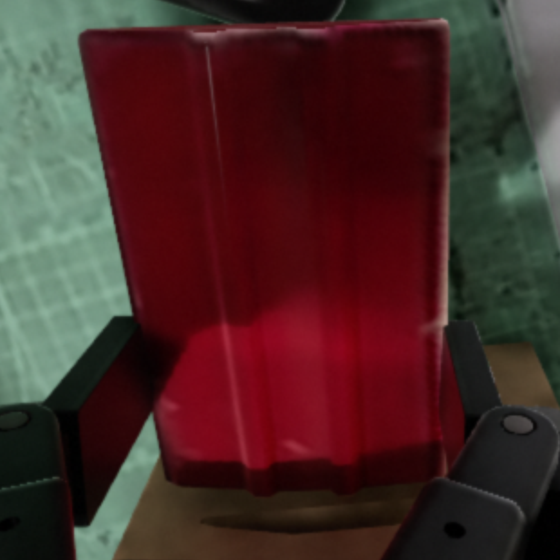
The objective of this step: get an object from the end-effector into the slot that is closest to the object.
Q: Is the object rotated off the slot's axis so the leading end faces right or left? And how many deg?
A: left, 2°

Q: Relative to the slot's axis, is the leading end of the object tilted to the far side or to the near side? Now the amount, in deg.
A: far side, 12°

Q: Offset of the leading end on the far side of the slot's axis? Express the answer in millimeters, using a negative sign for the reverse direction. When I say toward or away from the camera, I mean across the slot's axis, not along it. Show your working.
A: Leading end at [305, 488], slot at [345, 516]
Gap along the axis ≈ 4.0 mm
Pushed straight in, it lands at [307, 504]
Its miss has a component of 19.7 px to the far side
Scale that way ≈ 3.07 px/mm
Offset = 19.7 / 3.07 = 6.4 mm
=> 6.4

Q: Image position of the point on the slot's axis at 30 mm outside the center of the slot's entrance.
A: [329, 392]
